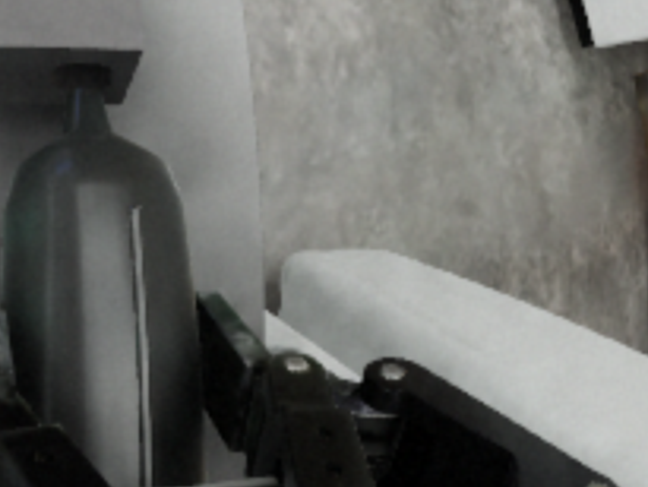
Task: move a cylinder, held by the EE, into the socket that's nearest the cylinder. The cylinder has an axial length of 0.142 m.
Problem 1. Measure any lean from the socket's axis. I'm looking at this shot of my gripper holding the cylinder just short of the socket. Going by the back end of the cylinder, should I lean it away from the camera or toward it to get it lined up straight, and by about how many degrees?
Away from the camera, 8.0°
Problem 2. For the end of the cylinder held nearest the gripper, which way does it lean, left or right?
right
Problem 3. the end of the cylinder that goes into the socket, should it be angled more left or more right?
right
